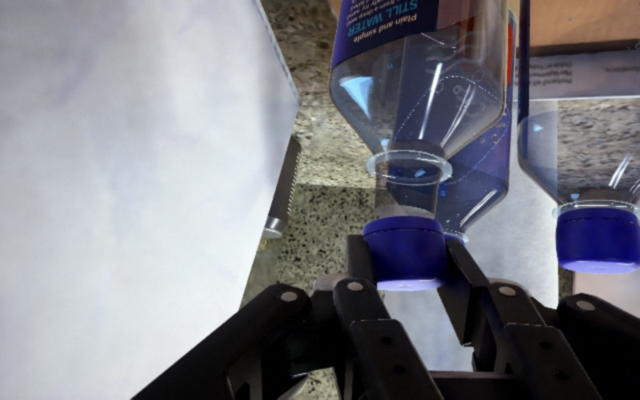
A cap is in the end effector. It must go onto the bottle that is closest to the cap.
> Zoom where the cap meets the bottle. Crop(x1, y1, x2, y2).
crop(310, 160, 460, 310)
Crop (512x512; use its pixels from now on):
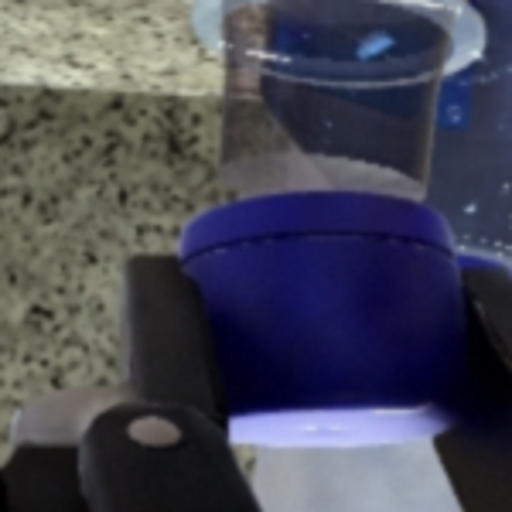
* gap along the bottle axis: 5.3 mm
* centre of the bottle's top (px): (320, 186)
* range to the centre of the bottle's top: 17.1 cm
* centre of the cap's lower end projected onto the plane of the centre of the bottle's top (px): (317, 182)

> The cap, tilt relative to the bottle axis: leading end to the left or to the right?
left

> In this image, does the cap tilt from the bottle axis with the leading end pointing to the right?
no

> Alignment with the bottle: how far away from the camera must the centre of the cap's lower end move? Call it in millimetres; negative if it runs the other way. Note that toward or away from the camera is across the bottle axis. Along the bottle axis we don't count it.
+1.5
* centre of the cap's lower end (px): (312, 228)
